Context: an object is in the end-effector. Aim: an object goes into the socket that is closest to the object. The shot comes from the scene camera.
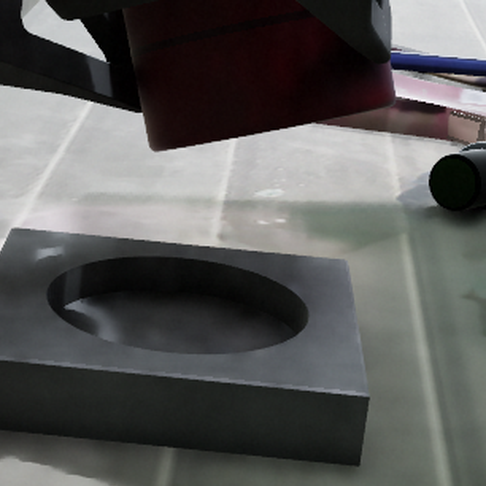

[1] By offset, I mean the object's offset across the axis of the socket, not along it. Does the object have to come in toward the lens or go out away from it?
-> in
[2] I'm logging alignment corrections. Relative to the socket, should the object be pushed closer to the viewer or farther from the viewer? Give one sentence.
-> It should be pushed closer to the viewer.
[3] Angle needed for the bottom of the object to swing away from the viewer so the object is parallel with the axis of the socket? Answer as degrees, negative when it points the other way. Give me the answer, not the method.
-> 14
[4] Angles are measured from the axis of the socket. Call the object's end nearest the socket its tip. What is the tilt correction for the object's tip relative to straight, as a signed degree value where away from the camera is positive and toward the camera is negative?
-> +14°
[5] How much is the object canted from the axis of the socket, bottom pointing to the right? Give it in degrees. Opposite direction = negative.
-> 17
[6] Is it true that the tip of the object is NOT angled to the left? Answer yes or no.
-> yes
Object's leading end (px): (273, 129)
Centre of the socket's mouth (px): (178, 301)
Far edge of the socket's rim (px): (185, 258)
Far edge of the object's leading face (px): (278, 126)
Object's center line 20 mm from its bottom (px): (259, 53)
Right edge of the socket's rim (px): (309, 314)
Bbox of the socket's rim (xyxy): [46, 256, 308, 354]
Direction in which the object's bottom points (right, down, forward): [0.19, 0.98, 0.11]
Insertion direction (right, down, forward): [-0.08, 0.93, 0.36]
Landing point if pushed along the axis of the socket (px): (256, 274)
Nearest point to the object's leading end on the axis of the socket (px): (192, 148)
